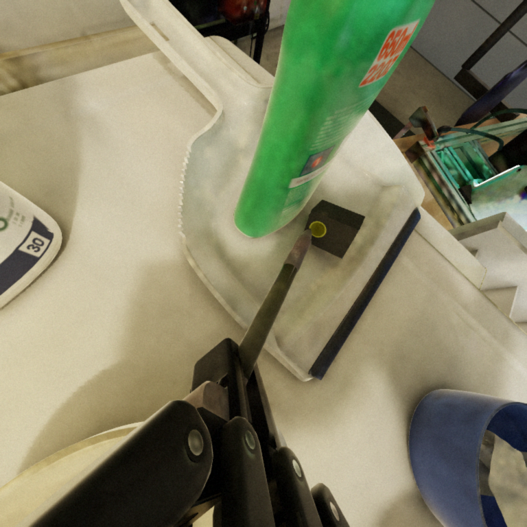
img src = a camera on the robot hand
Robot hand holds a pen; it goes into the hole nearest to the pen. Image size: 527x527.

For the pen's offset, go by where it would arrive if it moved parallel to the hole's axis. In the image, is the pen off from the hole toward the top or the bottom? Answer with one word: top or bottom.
top
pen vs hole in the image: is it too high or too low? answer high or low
high
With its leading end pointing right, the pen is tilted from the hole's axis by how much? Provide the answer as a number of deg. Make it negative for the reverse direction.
-6
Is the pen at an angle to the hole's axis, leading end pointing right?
no
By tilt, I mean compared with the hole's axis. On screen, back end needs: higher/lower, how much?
Higher, 7°
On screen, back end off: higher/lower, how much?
Lower, 7°
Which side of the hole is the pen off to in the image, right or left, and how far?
Left, 4.0 mm
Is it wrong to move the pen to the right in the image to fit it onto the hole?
No
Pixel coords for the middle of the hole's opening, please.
(317, 229)
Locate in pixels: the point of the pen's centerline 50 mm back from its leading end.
(288, 271)
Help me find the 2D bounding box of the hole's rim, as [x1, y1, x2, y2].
[310, 222, 324, 236]
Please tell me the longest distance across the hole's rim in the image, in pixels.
15 px
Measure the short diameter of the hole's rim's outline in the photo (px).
13 px
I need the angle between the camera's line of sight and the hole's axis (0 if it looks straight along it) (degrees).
29°
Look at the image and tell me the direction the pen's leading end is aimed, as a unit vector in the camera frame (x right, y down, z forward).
[0.42, -0.64, 0.64]
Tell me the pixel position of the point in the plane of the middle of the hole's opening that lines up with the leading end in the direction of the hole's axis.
(313, 225)
